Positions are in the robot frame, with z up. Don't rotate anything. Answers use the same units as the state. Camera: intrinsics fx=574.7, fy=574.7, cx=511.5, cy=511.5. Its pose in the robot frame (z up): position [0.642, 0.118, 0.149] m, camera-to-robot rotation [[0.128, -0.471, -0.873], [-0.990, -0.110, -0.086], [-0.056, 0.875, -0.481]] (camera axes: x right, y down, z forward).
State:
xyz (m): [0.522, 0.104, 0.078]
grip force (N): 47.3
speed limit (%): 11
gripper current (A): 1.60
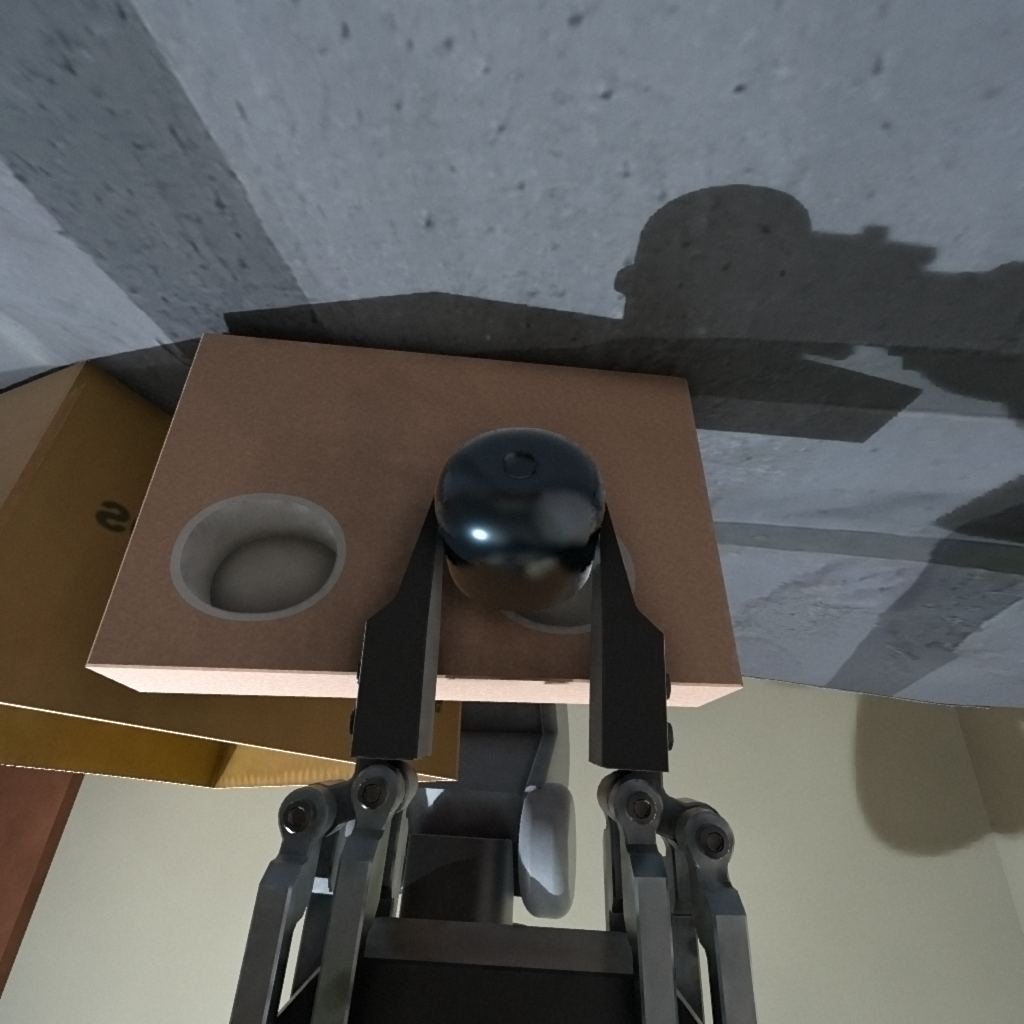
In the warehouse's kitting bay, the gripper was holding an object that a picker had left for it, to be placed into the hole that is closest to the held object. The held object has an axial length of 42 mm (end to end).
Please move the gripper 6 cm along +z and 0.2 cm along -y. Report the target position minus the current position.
[0.000, -0.002, 0.060]
